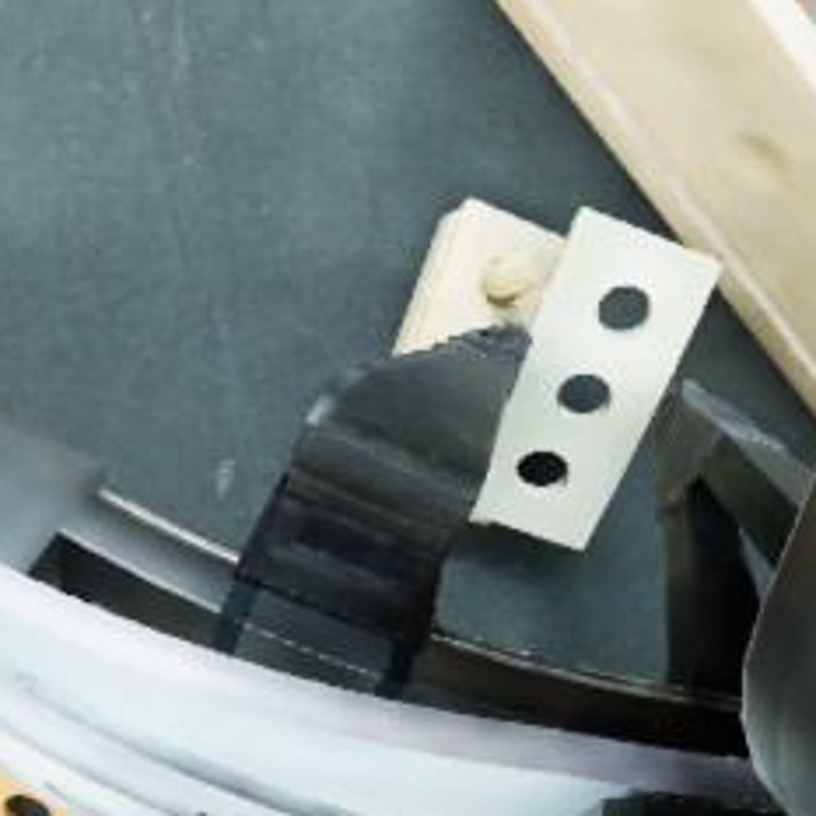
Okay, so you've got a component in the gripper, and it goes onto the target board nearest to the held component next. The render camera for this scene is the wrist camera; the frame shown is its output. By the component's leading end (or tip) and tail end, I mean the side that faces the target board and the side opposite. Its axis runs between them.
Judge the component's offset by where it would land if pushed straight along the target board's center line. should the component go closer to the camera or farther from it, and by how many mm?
closer to the camera, 15 mm
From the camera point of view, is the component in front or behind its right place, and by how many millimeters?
Behind, 15 mm
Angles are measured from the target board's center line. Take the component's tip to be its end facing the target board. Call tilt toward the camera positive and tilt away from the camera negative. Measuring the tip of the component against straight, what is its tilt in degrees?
-22°
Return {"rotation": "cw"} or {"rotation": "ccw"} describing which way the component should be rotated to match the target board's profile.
{"rotation": "cw"}
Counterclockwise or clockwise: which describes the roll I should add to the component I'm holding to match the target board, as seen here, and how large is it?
Clockwise, 2°.
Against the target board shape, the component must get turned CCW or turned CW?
CW
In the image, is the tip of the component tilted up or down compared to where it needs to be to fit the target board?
up
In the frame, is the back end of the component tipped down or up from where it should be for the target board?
down
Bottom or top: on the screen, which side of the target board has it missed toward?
bottom
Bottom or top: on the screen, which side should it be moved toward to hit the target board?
top
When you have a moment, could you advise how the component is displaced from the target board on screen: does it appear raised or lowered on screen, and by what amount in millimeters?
Lowered, 4 mm
